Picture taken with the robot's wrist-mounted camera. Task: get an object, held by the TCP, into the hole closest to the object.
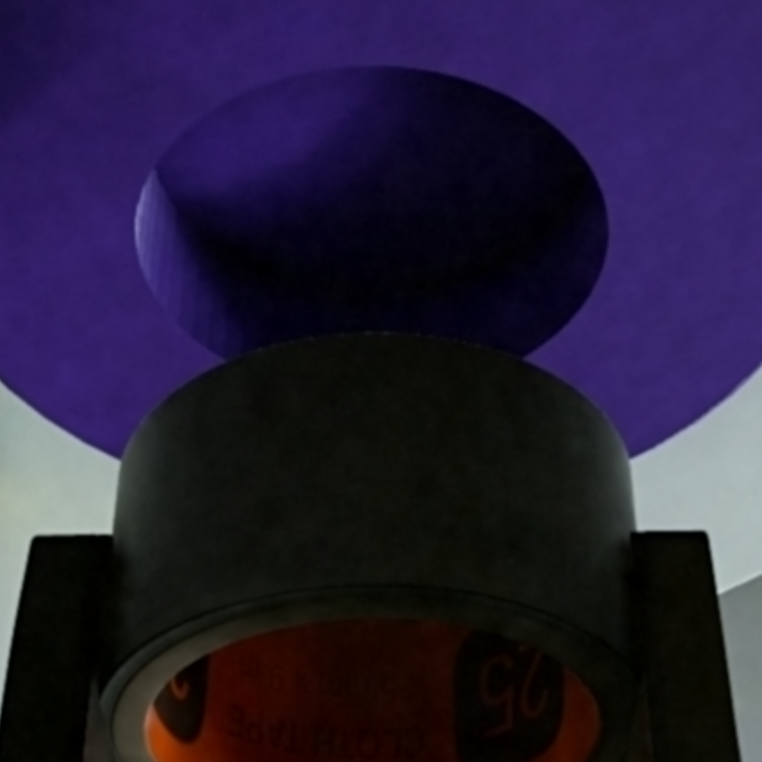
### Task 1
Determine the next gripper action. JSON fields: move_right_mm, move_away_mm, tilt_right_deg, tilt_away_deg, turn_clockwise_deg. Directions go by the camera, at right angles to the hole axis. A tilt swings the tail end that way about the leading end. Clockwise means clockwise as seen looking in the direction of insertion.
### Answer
{"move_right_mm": -0.4, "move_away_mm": 0.2, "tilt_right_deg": -1, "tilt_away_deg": 0, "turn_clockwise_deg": 0}
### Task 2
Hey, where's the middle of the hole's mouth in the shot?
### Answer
(372, 247)
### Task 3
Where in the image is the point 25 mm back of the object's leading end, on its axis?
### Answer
(376, 735)
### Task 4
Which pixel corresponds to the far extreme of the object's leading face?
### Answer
(373, 632)
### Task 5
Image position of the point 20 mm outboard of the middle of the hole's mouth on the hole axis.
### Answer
(371, 399)
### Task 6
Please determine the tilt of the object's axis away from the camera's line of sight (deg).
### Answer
53 deg
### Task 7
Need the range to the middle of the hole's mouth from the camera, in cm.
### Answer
18.9 cm
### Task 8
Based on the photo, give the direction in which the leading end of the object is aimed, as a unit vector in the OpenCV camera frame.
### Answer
[-0.01, -0.82, 0.57]
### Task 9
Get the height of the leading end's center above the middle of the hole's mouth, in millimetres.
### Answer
31.6 mm
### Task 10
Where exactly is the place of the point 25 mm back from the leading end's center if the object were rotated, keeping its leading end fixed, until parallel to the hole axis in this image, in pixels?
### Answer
(373, 734)
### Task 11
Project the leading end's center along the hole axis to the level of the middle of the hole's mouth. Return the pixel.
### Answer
(376, 246)
